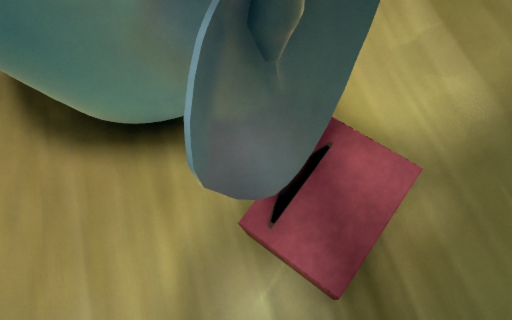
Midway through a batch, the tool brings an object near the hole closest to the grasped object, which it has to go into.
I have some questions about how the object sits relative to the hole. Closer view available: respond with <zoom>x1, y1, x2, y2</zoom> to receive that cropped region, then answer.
<zoom>180, 0, 470, 290</zoom>
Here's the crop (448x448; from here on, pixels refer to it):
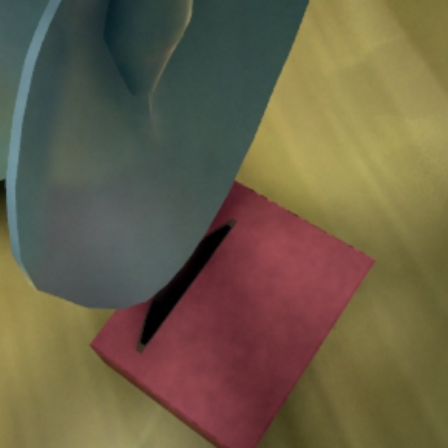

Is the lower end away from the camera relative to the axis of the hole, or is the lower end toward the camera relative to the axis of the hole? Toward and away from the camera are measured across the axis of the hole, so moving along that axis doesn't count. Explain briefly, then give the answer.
Lower end at (184,259), hole at (179,278)
Gap along the axis ≈ 10.0 mm
Pushed straight in, it lands at (185,272)
Its miss has a component of 5.7 px away from the camera
Scale that way ≈ 3.53 px/mm
Offset = 5.7 / 3.53 = 1.6 mm
Answer: Away

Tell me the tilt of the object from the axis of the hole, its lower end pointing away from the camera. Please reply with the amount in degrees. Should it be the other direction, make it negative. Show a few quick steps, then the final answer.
If it were straight, the object would be seen about 20° from end-on
It's seen about 24° from end-on
Its top leans 24 - 20 = 4° away from the camera, so its lower end points toward the camera
Answer: -4

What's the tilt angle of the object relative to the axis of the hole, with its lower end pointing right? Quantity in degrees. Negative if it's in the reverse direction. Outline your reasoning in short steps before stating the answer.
Lower end at (184,259)
50 mm back along its center line: (164,142)
If it were straight, that would be at (181,156)
The difference has a component of 15.8 px left
At about 5.92 px/mm, that's 15.8 / 5.92 = 2.7 mm
Its top leans asin(2.7 / 50) = 3° that way, so its lower end points right
Answer: 3

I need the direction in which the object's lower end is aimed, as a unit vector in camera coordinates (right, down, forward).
[0.18, 0.42, 0.89]

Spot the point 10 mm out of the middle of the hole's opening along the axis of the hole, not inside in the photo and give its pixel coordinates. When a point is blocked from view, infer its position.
(178,265)

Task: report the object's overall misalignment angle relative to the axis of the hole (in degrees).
5 degrees
